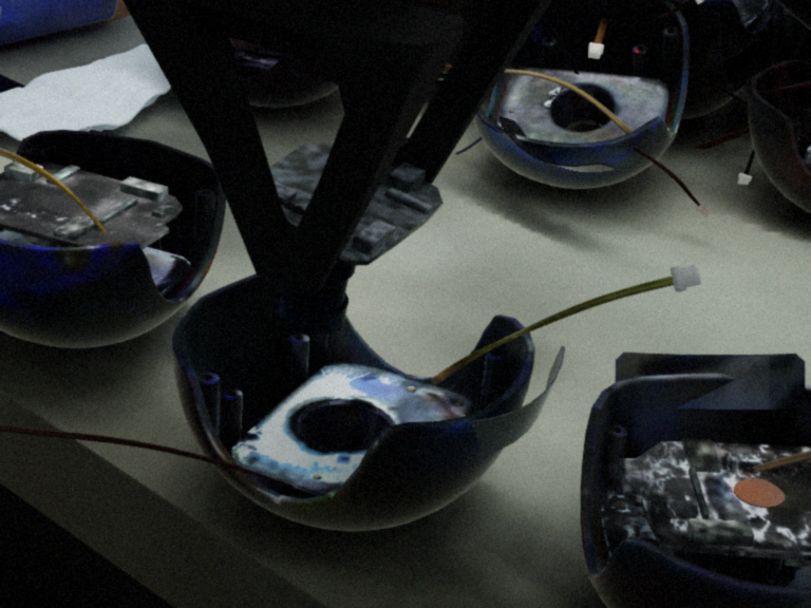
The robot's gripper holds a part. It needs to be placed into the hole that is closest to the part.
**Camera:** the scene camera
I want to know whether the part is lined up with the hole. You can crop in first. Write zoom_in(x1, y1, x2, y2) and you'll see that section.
zoom_in(150, 230, 450, 530)
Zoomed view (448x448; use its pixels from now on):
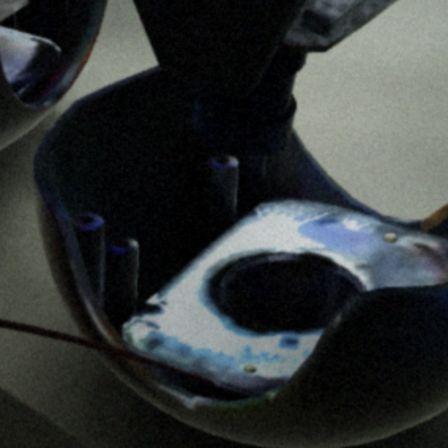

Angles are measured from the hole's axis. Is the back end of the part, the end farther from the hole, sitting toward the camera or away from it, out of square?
Toward the camera

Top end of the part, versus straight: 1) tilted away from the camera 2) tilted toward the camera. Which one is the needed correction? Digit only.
1

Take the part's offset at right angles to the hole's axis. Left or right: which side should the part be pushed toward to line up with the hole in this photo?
right

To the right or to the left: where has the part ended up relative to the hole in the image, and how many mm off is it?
To the left, 11 mm

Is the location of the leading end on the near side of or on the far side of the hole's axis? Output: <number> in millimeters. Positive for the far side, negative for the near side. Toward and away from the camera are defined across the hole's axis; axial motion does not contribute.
+3

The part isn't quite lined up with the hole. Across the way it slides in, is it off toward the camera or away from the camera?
away
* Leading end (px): [240, 130]
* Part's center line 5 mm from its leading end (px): [245, 104]
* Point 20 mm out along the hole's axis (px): [302, 183]

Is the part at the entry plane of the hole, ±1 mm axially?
No
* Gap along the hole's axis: 27 mm
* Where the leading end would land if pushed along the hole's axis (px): [230, 276]
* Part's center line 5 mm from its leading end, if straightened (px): [242, 102]
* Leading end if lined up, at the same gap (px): [306, 144]
